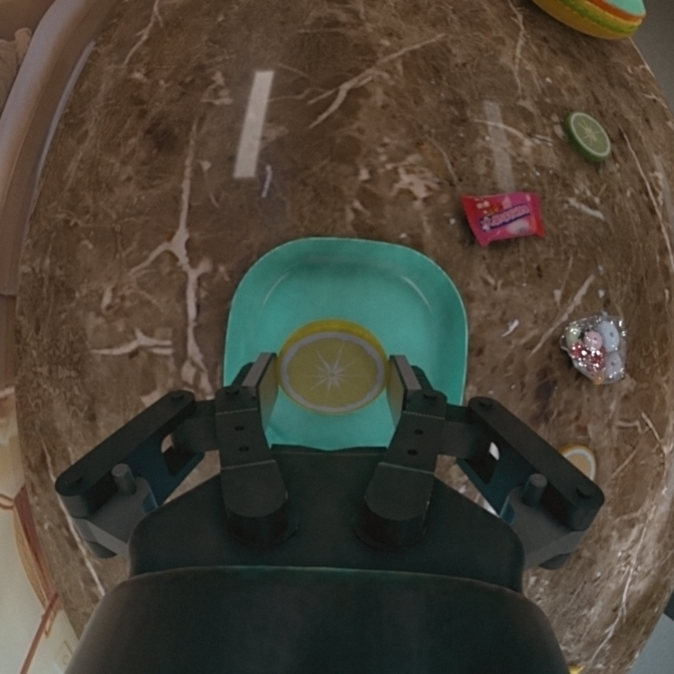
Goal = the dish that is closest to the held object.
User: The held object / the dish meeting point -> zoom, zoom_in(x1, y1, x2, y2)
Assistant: zoom_in(120, 170, 530, 580)
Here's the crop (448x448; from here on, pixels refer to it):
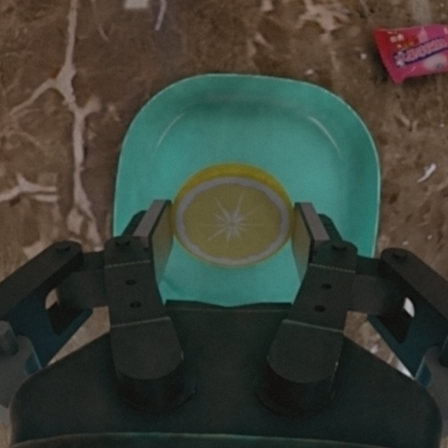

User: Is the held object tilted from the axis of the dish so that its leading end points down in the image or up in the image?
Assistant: up

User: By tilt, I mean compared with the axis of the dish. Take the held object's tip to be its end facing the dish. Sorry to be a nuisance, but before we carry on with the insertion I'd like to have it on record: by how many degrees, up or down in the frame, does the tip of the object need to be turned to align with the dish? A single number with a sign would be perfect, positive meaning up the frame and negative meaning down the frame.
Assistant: -36°

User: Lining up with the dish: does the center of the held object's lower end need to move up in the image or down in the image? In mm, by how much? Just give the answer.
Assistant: 0.9 mm up

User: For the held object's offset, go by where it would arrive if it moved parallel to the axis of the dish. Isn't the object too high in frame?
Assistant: No

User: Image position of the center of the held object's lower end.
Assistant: x=232, y=212

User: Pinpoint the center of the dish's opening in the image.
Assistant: x=247, y=208

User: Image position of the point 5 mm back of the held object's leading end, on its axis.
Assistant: x=232, y=219

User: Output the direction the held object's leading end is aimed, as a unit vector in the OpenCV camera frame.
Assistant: [0.01, -0.55, 0.83]

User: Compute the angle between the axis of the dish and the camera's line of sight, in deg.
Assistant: 2

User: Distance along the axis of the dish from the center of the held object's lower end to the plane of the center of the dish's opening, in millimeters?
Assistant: Hard to tell when looking along the axis: about 14 to 34 mm. A look from the side would settle it.

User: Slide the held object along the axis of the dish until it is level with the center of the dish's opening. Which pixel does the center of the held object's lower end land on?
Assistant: x=233, y=210

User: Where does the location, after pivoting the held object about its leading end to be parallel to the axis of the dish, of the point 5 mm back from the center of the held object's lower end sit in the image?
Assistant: x=232, y=212

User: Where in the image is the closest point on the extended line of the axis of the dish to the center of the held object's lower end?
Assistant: x=248, y=209
